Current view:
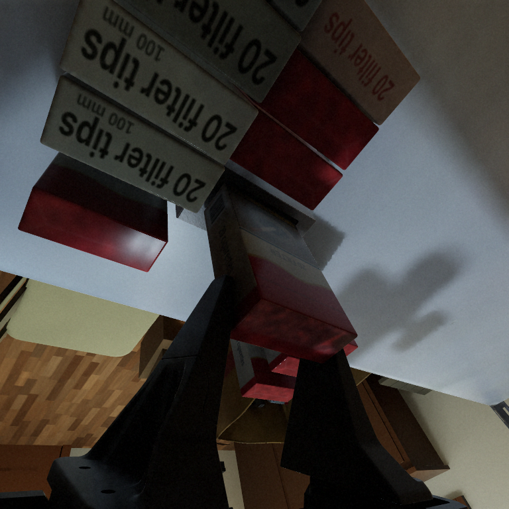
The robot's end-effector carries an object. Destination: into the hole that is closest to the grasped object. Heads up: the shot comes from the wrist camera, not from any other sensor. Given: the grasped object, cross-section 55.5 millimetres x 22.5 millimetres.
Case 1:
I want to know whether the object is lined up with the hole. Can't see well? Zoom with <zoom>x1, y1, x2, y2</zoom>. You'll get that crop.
<zoom>80, 100, 370, 390</zoom>
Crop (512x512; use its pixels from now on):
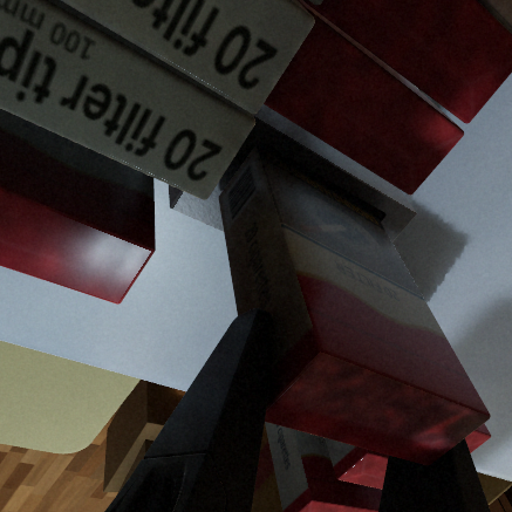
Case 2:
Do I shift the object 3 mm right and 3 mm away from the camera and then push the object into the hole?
Yes. It's already straight, so go ahead.
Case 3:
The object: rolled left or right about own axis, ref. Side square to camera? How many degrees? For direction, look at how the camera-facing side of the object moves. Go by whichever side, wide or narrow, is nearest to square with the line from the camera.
34 degrees left
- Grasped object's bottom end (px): (302, 208)
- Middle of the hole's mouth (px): (310, 207)
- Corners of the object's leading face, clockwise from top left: (255, 143), (379, 218), (341, 261), (216, 197)
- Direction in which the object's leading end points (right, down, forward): [-0.21, -0.63, 0.75]
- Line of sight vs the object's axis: 35 degrees
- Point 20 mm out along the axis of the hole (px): (324, 239)
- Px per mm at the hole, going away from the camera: 2.3
